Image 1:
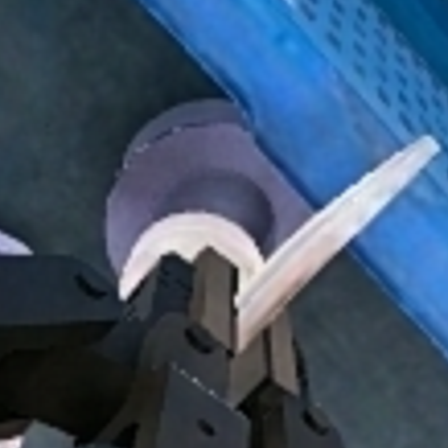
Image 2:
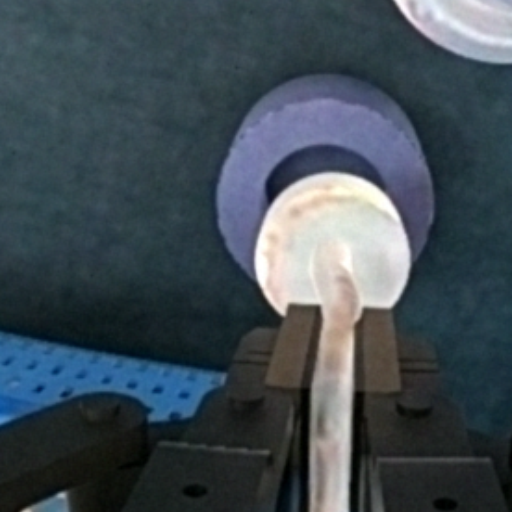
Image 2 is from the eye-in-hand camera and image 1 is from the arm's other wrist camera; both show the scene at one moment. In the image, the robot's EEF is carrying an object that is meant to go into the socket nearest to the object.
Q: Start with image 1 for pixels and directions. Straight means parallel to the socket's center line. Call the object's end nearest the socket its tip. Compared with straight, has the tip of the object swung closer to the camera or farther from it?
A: closer
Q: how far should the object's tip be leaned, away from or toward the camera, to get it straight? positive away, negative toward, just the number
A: +4°
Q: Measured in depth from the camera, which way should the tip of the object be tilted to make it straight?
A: Away from the camera
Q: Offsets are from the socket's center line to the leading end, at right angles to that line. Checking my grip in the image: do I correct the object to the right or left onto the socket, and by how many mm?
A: Right, 3.5 mm
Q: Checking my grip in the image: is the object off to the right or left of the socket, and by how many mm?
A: Left, 3.5 mm
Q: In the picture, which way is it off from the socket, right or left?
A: left
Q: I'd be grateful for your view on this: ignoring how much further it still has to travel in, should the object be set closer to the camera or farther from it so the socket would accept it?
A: closer
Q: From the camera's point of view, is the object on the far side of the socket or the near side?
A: The far side
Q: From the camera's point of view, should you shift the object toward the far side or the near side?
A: The near side
